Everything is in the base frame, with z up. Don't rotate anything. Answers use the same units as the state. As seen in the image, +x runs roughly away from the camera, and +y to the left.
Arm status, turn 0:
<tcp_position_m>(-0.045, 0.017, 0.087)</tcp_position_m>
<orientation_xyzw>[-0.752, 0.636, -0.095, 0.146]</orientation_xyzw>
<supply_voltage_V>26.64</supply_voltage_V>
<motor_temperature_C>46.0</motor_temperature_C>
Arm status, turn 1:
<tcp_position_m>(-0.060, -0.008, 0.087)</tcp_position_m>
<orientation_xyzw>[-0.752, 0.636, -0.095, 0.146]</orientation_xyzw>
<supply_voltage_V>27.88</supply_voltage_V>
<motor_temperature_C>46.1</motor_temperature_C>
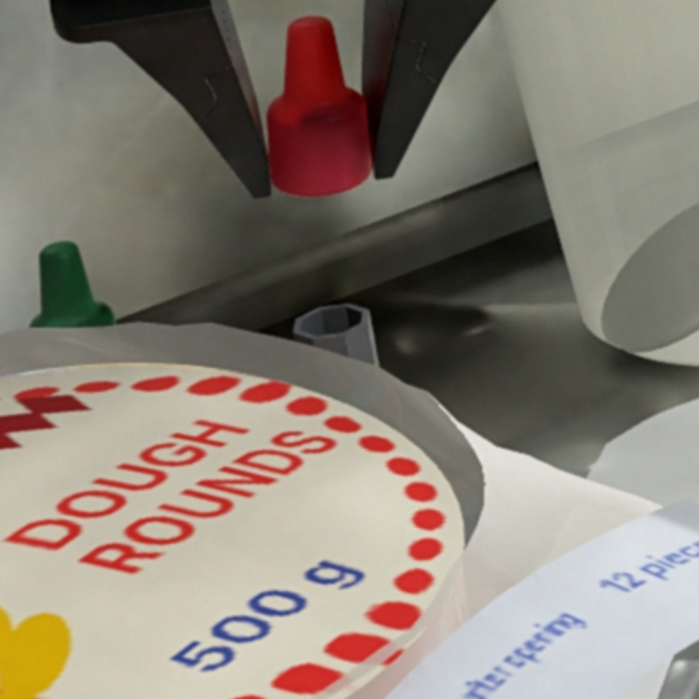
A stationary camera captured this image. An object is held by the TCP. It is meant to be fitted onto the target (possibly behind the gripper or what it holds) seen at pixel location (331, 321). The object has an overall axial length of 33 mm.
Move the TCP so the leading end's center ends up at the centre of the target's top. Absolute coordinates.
(-0.053, -0.004, 0.052)
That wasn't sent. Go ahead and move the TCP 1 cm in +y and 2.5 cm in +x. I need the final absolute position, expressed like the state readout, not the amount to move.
(-0.035, 0.002, 0.087)
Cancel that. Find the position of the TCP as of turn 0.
(-0.045, 0.017, 0.087)
